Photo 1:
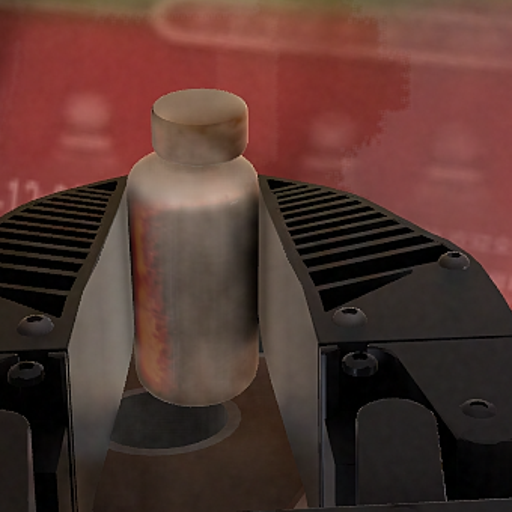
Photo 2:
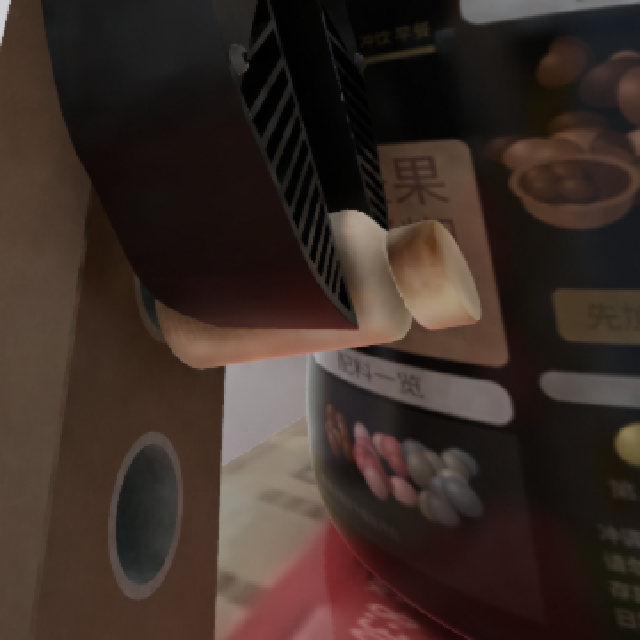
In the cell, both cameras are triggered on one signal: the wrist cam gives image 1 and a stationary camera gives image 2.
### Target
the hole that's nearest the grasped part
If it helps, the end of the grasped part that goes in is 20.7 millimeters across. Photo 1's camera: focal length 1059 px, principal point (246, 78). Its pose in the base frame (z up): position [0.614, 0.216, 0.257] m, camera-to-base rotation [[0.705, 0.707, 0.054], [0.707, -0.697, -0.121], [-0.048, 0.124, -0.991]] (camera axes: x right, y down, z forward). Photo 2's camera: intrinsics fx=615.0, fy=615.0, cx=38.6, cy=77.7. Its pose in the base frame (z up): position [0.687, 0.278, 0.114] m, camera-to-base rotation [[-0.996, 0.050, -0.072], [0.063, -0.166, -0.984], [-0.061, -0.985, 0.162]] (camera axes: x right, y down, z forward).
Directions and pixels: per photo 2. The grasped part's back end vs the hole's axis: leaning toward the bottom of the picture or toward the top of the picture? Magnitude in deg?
up, 14 degrees
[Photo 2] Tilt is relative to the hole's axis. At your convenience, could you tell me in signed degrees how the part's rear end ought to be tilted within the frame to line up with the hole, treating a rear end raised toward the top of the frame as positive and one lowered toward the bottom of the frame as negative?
-14°
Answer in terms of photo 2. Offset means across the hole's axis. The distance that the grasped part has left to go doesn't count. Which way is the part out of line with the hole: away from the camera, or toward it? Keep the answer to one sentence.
It is out of line toward the camera.
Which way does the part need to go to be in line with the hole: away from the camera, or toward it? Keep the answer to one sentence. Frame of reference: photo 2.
It needs to go away from the camera.
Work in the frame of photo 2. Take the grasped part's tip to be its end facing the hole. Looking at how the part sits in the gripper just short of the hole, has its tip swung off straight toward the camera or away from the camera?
Its tip has swung 4° away from the camera.
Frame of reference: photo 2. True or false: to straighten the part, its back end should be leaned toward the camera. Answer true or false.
false
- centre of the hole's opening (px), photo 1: (162, 417)
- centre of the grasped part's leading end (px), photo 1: (197, 371)
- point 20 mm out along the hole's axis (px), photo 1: (160, 300)
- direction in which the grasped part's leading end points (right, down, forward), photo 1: [0.00, 0.93, 0.37]
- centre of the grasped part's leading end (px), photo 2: (182, 312)
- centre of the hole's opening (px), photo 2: (167, 276)
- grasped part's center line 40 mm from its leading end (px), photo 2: (396, 269)
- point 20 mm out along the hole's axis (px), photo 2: (261, 281)
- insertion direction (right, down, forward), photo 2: [-0.76, 0.15, 0.64]
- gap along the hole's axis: 6 mm
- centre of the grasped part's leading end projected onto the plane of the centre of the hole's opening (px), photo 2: (157, 309)
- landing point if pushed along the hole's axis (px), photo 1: (197, 403)
